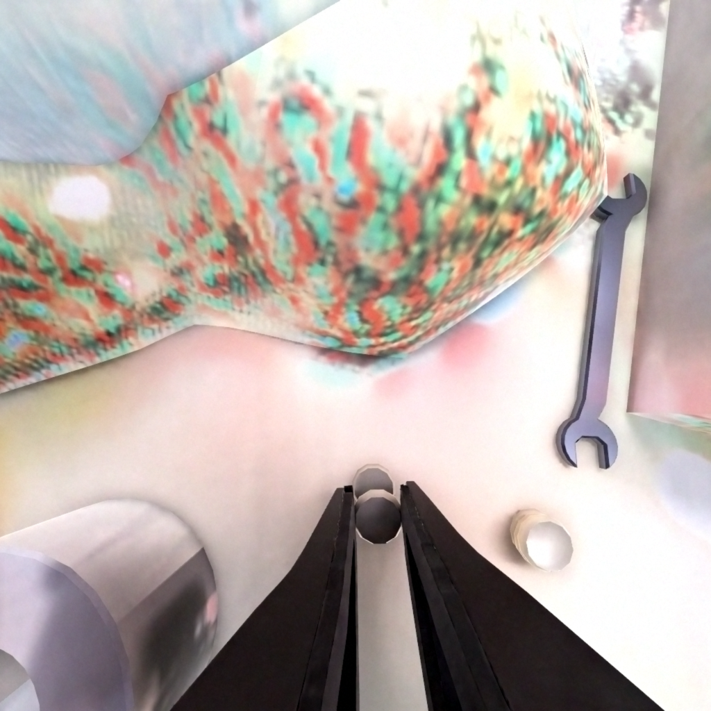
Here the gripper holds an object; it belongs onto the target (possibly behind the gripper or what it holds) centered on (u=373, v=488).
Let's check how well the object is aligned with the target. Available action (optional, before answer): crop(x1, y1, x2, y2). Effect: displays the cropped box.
crop(310, 450, 440, 580)
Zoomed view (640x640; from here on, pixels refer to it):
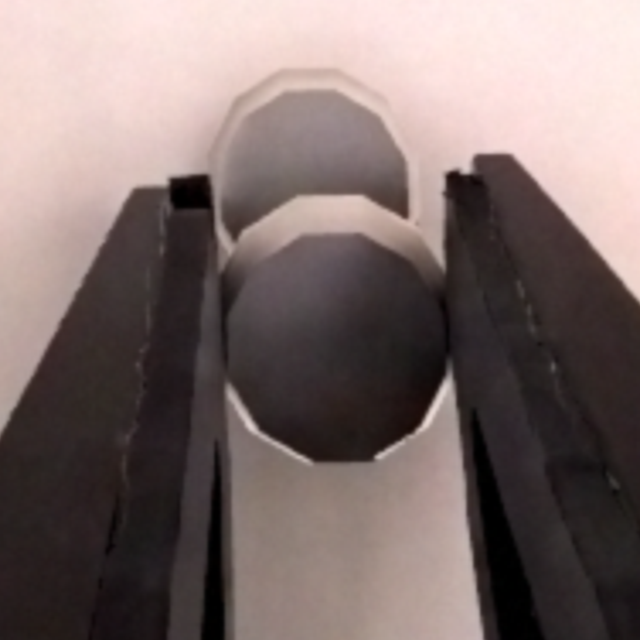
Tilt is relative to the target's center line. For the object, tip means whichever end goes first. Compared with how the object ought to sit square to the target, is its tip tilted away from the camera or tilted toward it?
Toward it
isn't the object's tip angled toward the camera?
yes
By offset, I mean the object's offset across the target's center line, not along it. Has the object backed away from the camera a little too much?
Yes
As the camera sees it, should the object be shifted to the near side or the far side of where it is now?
the near side
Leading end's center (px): [332, 312]
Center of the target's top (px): [313, 190]
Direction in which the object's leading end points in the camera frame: [0.03, 0.07, 1.00]
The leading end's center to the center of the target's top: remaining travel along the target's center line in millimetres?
Can't tell exactly when looking along the axis: roughly 0 to 10 mm. A look from the side would help.
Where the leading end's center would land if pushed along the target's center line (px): [326, 268]
